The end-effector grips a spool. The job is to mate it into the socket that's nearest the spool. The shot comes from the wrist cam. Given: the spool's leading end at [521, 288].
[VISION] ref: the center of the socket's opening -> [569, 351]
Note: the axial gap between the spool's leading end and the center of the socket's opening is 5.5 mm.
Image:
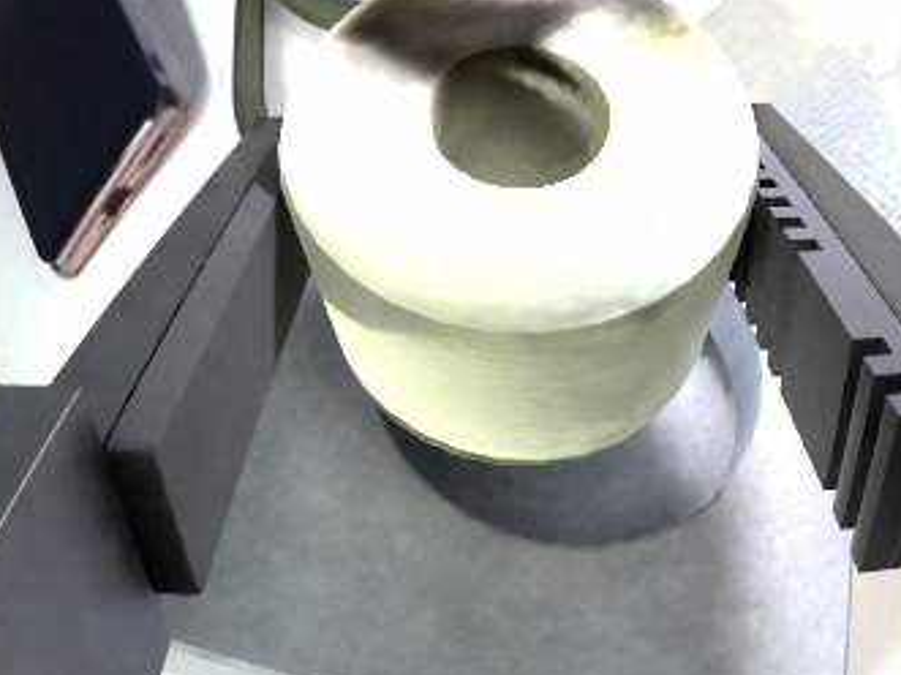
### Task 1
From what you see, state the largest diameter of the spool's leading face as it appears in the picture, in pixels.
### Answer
372
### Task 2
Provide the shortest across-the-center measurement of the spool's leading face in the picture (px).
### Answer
327
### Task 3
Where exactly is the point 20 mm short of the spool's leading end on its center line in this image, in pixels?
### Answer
[520, 181]
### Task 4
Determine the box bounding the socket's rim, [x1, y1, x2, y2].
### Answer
[368, 193, 762, 545]
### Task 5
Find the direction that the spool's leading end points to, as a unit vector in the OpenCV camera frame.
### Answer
[-0.01, 0.53, 0.85]
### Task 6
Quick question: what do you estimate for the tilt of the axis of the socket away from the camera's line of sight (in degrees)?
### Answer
31
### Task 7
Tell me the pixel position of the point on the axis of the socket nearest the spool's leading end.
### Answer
[576, 327]
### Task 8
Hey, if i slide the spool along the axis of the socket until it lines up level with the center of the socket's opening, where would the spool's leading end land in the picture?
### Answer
[517, 314]
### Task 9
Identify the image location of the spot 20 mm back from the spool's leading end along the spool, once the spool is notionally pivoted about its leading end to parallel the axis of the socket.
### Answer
[542, 172]
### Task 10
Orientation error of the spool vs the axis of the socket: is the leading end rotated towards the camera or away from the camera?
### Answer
Away
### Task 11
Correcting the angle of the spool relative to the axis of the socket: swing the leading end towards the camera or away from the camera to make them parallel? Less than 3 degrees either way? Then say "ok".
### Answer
Towards
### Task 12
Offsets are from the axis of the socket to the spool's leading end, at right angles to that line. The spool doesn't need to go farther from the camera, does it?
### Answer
No, it doesn't.
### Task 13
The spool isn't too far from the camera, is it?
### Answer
Yes, it is.
